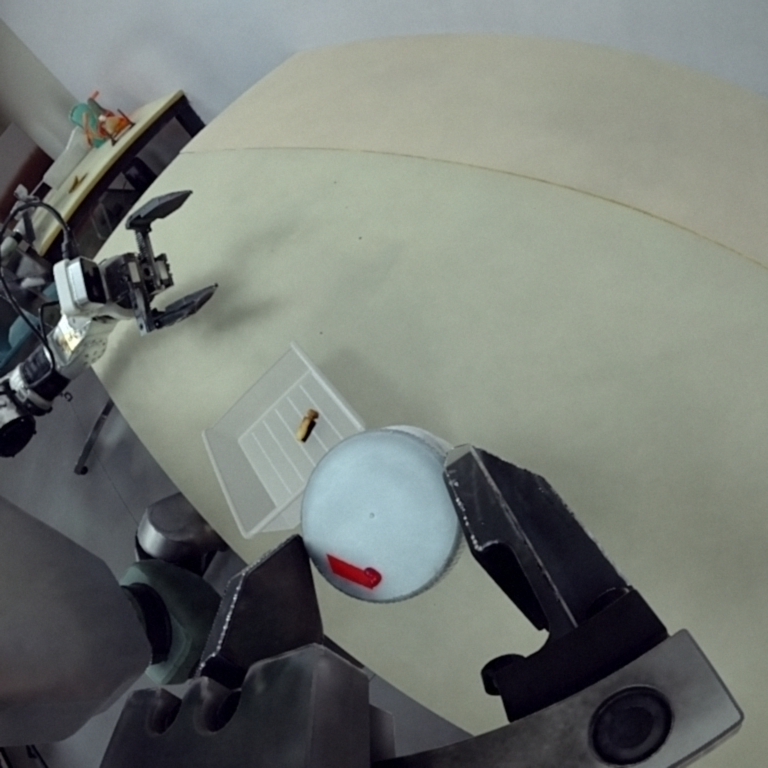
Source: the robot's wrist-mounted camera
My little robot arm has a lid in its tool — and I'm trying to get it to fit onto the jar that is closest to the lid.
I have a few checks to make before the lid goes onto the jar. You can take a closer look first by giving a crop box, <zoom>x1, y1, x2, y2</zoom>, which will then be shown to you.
<zoom>200, 340, 510, 650</zoom>
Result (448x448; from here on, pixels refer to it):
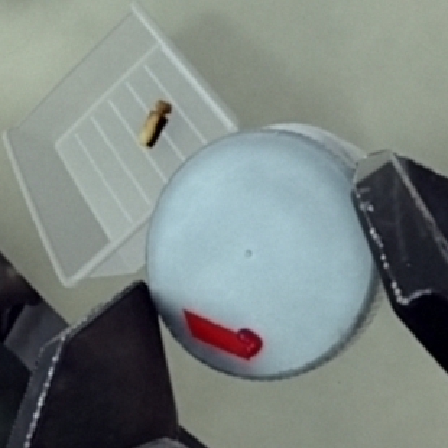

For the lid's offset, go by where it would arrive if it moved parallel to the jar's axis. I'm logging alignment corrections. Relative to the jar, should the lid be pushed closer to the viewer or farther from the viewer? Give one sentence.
It should be pushed farther from the viewer.

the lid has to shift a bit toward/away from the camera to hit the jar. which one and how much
away, 6 mm

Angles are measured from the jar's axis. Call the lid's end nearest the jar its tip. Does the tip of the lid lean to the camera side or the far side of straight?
It leans to the camera side, by 5°.

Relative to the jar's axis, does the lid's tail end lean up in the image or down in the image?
Down

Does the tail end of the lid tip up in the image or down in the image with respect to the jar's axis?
Down

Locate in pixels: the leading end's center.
[268, 254]

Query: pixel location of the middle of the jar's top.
[279, 213]

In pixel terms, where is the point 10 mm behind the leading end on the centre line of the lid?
[247, 253]

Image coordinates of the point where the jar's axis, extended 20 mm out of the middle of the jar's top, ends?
[250, 201]

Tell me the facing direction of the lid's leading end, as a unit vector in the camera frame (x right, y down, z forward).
[0.41, 0.32, 0.86]

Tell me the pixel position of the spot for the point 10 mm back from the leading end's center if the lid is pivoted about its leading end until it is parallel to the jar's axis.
[252, 252]

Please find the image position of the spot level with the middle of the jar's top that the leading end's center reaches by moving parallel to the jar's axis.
[291, 258]
